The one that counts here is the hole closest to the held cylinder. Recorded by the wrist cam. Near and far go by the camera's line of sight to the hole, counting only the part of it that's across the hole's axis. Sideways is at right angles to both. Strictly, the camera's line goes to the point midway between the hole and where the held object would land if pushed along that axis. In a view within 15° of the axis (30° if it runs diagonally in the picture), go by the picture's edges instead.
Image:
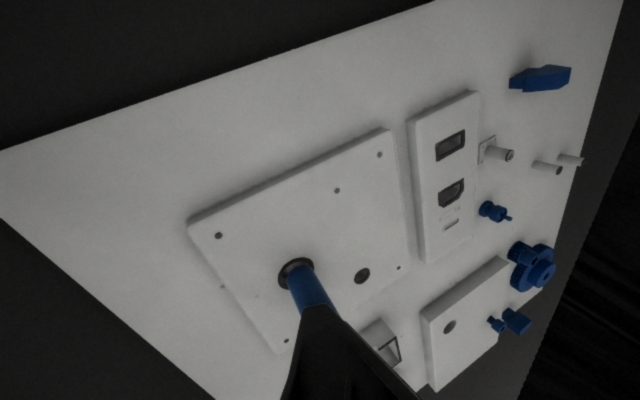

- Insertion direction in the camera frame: [-0.43, -0.38, 0.81]
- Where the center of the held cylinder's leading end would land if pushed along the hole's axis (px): [298, 273]
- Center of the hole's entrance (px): [296, 274]
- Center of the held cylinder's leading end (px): [299, 276]
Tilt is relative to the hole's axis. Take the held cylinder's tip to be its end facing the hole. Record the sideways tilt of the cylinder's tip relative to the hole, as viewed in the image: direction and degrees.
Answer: Right, 3°
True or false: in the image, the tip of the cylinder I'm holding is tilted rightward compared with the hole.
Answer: True
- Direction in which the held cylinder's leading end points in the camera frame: [-0.39, -0.40, 0.83]
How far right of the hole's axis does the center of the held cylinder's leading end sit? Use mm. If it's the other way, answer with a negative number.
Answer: 1
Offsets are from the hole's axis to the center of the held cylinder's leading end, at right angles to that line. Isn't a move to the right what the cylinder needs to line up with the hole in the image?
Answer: No
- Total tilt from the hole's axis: 3°
